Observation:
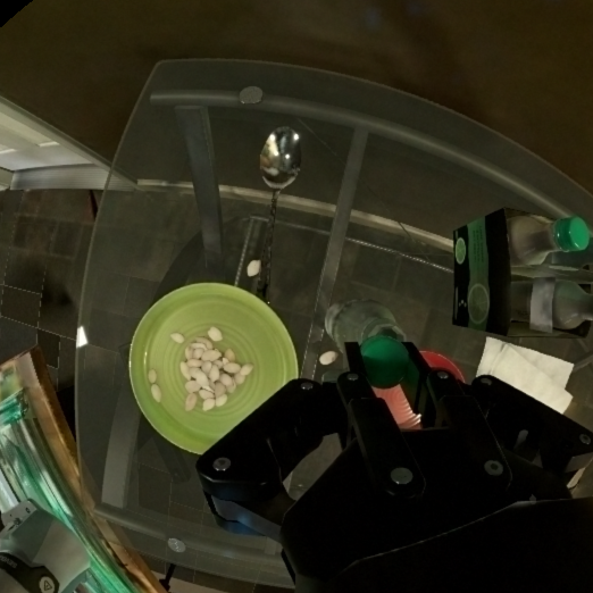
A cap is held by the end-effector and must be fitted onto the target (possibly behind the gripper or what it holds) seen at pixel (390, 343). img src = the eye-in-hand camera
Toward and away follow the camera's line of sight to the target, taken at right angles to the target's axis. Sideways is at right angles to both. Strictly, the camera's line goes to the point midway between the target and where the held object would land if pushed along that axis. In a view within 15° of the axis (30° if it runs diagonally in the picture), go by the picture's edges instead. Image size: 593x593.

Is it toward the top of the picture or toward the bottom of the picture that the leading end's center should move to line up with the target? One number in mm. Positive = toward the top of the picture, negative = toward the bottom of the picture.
10.2
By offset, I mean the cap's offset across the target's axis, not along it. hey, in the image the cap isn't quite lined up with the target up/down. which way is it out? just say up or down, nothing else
down
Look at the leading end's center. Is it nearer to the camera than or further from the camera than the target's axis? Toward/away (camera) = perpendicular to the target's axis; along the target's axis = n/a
Nearer
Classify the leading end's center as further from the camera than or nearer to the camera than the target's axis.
Nearer
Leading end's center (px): (379, 358)
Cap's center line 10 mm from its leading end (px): (382, 361)
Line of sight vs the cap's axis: 14 degrees
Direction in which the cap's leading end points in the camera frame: [0.01, -0.18, 0.98]
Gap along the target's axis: 10.0 mm
